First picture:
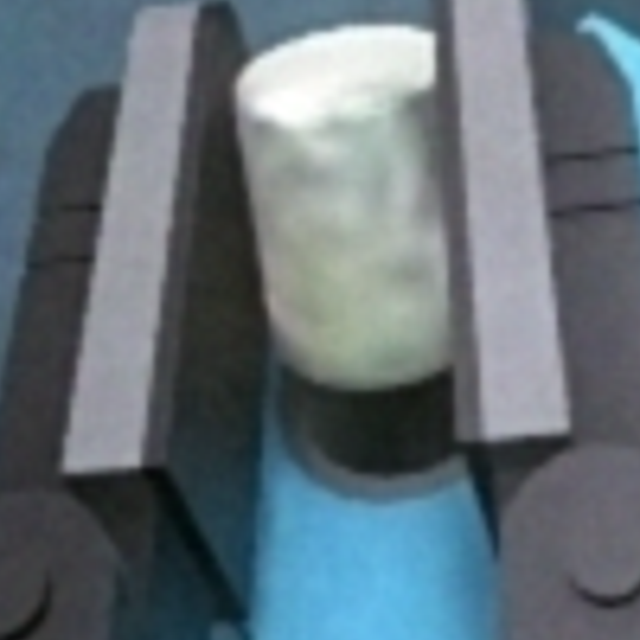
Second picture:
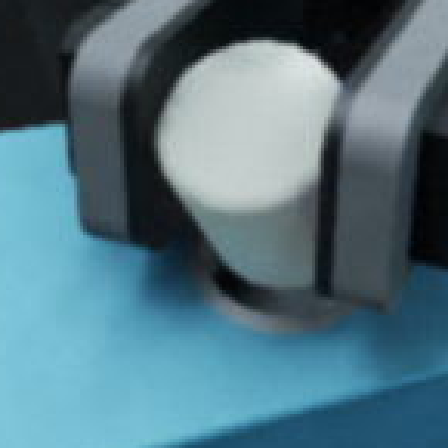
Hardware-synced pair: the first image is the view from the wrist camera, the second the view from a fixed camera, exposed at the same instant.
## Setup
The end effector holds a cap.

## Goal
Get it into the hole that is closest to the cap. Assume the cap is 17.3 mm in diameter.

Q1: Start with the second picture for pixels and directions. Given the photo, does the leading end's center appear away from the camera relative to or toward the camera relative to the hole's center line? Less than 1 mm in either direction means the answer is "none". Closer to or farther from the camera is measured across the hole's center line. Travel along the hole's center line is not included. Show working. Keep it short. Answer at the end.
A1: The second picture: leading end at (292, 212), hole at (285, 243)
The first picture: leading end at (386, 330), hole at (409, 371)
Let g be the gap along the axis, d the offset away from the second picture's camera, and s the offset to the right in the second picture
s ≈ 0.3 mm
In the second picture it looks 3.3 mm out along the axis: 0.6 g + 0.8 d = 3.3
In the first picture it looks 3.3 mm out along the axis: 0.69 g - 0.72 d + 0.05 s = 3.3
Solving: g = 5.1 mm, d = 0.3 mm
Final answer: none

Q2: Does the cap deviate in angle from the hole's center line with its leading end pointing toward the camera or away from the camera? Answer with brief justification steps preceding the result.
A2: Leading end at (292, 212)
20 mm back along its center line: (253, 126)
If it were straight, that would be at (307, 79)
The difference has a component of 43.2 px toward the camera
At about 7.67 px/mm, that's 43.2 / 7.67 = 5.6 mm
Its back end leans asin(5.6 / 20) = 16° that way, so its leading end points away from the camera
Final answer: Away

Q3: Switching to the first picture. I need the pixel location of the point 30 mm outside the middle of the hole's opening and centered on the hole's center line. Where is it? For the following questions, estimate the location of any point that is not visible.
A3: (283, 83)

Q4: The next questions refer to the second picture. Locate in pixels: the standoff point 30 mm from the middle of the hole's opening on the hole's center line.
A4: (307, 41)

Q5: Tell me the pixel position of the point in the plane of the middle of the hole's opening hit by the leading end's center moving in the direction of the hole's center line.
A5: (288, 241)

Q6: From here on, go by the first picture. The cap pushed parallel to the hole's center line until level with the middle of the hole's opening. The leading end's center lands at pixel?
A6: (406, 376)

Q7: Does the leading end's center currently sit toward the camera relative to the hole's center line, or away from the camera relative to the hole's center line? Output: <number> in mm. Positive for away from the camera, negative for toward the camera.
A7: -0.3
